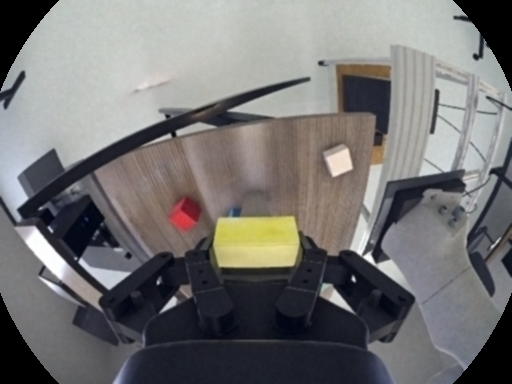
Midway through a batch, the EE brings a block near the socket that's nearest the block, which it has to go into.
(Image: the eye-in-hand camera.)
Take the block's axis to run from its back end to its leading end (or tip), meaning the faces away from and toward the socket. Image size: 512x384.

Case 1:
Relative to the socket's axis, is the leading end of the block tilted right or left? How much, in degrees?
Right, 2°

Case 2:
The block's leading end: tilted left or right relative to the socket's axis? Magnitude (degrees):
Right, 2°

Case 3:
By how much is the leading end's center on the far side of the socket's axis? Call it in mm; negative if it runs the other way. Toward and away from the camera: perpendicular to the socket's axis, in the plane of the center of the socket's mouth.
-2.0

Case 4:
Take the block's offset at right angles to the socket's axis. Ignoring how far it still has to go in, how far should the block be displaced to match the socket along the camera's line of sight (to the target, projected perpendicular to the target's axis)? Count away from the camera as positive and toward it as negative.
+2.0 mm

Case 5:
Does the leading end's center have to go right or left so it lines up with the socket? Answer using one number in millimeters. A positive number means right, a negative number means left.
-0.2

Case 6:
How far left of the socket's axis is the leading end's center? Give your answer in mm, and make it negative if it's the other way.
-0.2

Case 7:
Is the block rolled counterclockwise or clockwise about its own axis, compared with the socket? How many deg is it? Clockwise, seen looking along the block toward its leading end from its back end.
0°
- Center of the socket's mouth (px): (255, 258)
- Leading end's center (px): (256, 253)
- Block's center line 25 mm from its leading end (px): (255, 233)
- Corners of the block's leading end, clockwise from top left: (222, 240), (289, 239), (294, 266), (218, 267)
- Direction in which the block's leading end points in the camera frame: [0.02, 0.82, 0.57]
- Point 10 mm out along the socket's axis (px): (255, 252)
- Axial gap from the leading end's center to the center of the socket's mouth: 10.0 mm
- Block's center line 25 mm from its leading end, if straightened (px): (256, 234)
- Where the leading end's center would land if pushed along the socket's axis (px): (256, 260)
